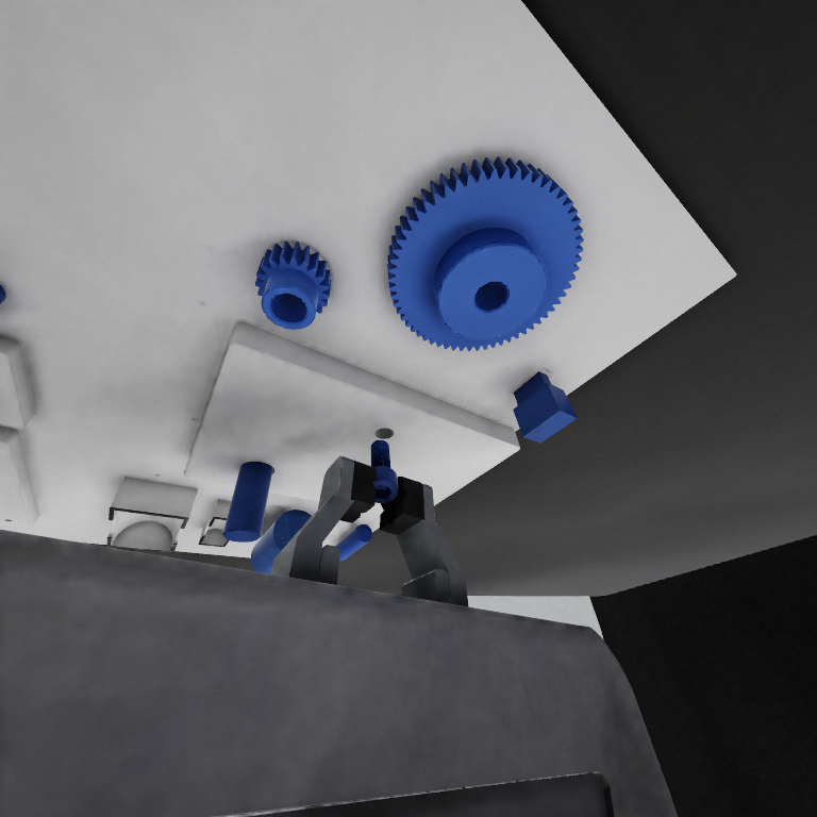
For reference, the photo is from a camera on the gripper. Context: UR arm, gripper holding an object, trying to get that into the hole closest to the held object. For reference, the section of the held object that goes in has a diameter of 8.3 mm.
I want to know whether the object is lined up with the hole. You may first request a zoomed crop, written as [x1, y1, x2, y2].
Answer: [330, 410, 450, 530]
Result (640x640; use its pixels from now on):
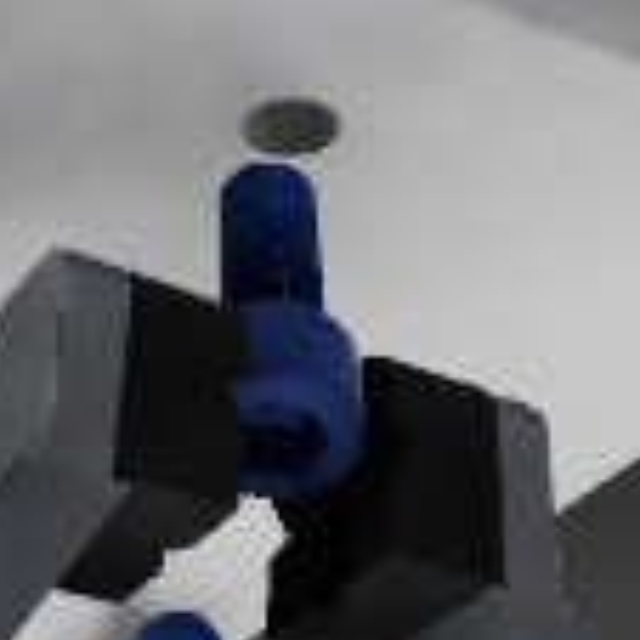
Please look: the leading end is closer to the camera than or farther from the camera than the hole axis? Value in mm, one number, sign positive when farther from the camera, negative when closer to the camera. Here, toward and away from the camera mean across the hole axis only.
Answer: -5.3
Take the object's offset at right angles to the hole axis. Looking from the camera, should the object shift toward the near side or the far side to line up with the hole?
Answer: Far side
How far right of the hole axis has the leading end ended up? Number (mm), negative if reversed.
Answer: -2.4
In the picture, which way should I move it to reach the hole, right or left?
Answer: right
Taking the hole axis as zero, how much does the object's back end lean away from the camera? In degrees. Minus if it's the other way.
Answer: -18
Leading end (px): (267, 195)
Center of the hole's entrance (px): (290, 129)
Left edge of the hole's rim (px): (241, 131)
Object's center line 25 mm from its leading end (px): (275, 405)
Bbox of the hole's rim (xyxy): [241, 99, 339, 157]
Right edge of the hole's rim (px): (340, 126)
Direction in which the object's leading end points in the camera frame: [-0.09, -0.53, 0.84]
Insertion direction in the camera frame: [-0.08, -0.77, 0.64]
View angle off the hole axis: 54°
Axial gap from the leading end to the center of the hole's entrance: 10.7 mm
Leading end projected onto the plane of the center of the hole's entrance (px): (263, 95)
